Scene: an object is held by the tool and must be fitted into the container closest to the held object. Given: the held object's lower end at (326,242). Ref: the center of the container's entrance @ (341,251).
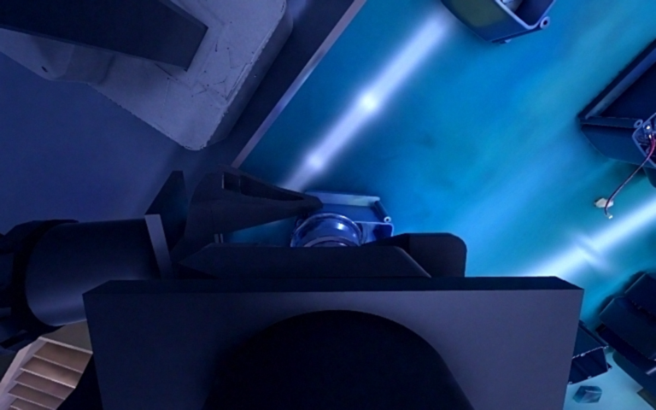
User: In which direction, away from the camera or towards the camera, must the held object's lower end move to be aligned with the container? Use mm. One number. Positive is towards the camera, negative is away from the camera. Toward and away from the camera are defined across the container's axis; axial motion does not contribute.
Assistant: -19.5
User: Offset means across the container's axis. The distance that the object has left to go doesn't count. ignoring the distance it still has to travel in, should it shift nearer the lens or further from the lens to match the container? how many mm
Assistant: further from the lens, 19.5 mm
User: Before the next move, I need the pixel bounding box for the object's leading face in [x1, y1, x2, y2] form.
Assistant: [290, 211, 361, 269]
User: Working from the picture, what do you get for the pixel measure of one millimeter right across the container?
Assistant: 1.2
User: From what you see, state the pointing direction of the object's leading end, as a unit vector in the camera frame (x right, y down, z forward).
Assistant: [-0.07, -0.44, 0.89]
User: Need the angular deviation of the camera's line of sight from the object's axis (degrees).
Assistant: 36 degrees
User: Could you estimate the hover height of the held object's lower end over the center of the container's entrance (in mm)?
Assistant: 11.7 mm
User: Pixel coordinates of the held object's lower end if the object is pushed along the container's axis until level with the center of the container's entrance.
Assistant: (325,234)
